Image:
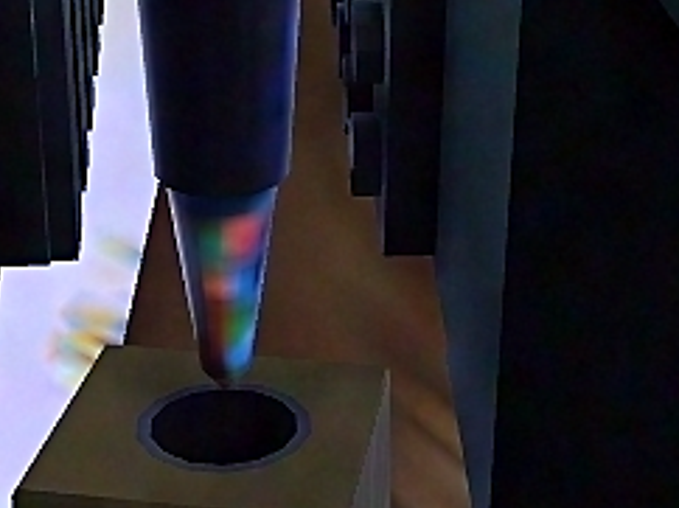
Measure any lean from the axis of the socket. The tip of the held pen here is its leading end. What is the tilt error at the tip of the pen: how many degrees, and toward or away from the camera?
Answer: 4° away from the camera
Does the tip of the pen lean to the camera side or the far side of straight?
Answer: It leans to the far side, by 4°.
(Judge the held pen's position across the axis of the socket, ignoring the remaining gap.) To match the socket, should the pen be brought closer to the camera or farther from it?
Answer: Closer
